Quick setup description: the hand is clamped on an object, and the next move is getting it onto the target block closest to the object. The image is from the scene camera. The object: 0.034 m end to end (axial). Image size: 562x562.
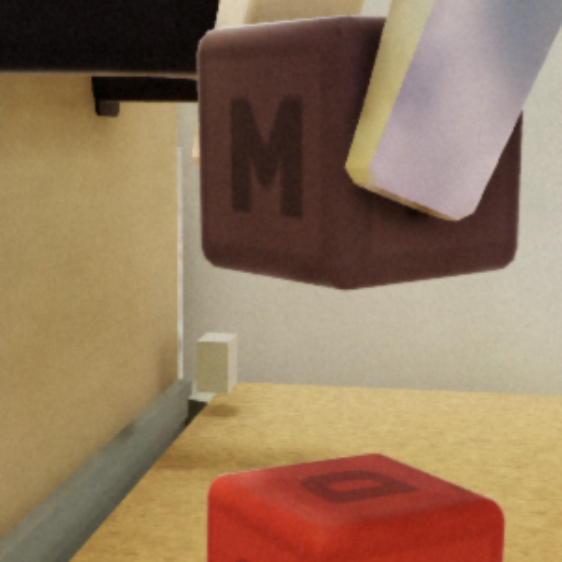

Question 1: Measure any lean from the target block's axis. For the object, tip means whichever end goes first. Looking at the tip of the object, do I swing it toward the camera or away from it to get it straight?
Toward
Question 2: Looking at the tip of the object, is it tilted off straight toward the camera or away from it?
Away
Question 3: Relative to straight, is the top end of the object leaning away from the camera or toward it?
It leans 2 degrees toward the camera.
